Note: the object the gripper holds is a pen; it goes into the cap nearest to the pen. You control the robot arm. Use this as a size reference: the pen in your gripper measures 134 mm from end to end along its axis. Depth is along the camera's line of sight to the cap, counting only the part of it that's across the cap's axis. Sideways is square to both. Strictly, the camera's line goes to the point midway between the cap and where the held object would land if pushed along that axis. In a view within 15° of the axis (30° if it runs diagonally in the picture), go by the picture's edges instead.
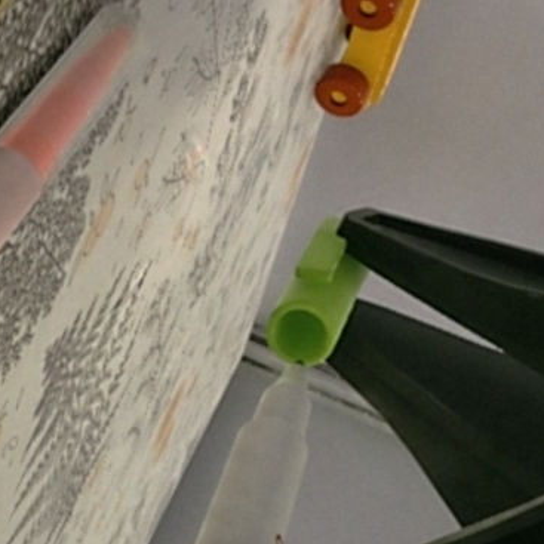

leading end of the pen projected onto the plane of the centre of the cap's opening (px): (303, 354)
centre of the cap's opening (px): (300, 334)
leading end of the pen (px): (300, 361)
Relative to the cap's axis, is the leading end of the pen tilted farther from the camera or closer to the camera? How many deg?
7 degrees closer
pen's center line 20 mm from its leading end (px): (276, 433)
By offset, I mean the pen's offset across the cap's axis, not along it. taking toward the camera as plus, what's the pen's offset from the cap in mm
-2.9 mm
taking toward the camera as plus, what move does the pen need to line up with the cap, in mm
+2.9 mm
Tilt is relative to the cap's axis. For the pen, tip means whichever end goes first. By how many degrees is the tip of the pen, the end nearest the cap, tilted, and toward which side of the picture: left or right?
4° to the left
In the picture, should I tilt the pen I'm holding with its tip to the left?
No
